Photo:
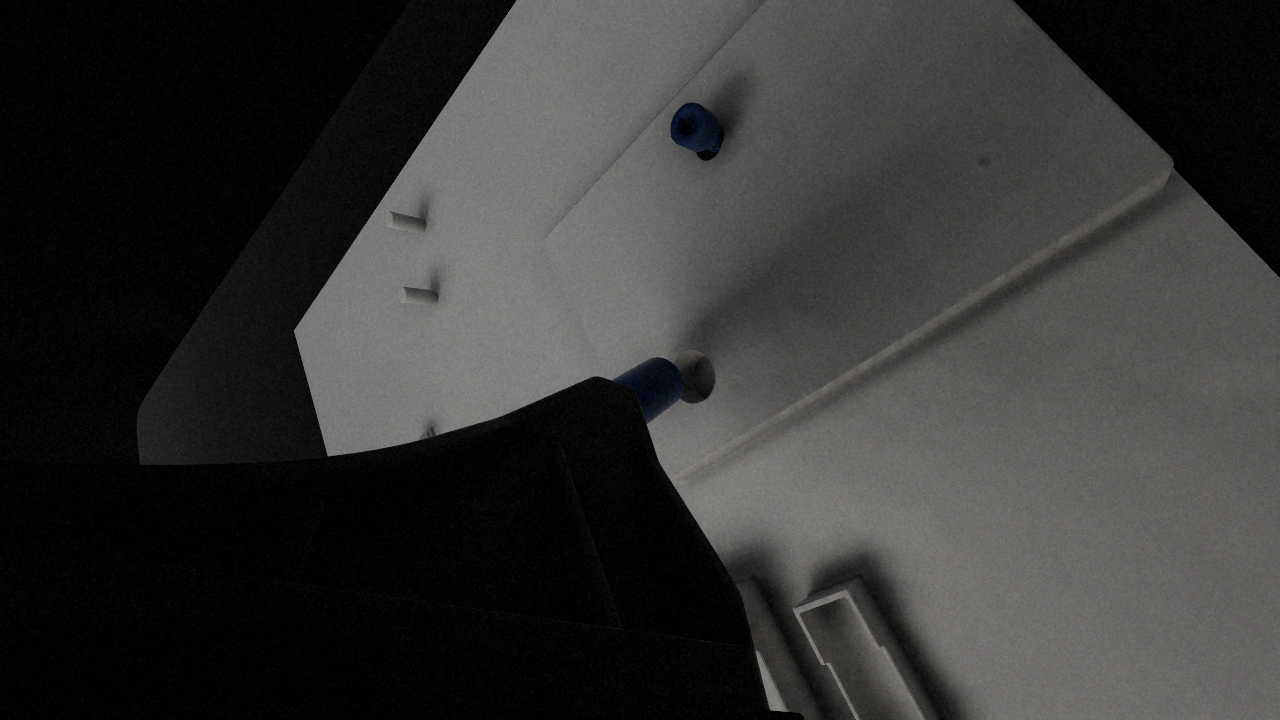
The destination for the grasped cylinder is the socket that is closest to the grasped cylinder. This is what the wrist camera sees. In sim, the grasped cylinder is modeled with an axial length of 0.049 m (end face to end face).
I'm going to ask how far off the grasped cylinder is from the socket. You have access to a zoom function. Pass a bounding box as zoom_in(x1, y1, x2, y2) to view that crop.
zoom_in(580, 280, 730, 430)
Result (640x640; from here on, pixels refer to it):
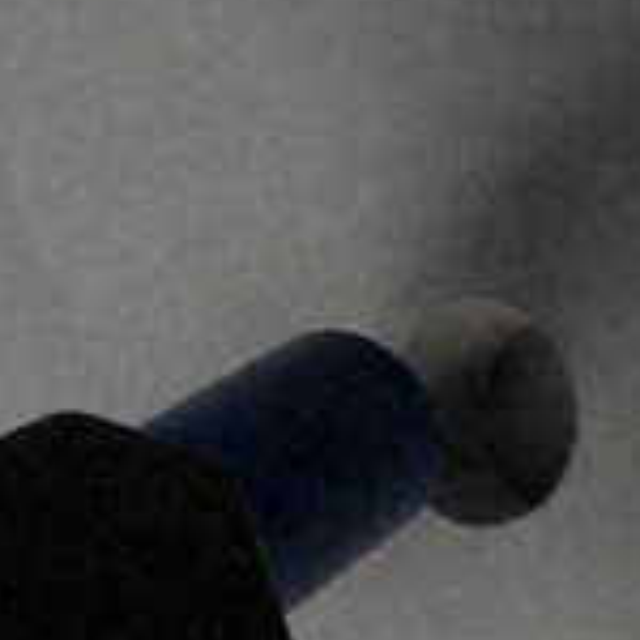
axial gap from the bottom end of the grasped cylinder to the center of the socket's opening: 14.0 mm
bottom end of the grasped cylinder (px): (345, 433)
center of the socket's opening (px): (477, 413)
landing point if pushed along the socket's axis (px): (453, 429)

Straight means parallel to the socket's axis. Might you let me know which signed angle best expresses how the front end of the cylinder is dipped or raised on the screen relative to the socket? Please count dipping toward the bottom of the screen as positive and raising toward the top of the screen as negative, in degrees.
-17°
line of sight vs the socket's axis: 32°

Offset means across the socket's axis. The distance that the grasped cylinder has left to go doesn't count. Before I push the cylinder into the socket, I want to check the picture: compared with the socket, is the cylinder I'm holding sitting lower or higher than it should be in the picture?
lower

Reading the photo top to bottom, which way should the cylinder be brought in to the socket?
Toward the top
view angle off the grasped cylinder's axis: 35°
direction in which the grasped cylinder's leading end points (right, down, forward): [0.51, -0.28, 0.81]

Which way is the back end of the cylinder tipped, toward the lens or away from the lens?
Toward the lens

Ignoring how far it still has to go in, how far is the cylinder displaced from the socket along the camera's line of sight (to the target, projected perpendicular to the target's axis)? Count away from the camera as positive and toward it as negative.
+2.2 mm

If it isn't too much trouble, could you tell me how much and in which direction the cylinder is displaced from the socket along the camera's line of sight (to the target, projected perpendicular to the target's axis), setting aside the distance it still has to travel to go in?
2.2 mm away from the camera
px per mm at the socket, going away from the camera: 11.4
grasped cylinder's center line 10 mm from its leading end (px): (274, 479)
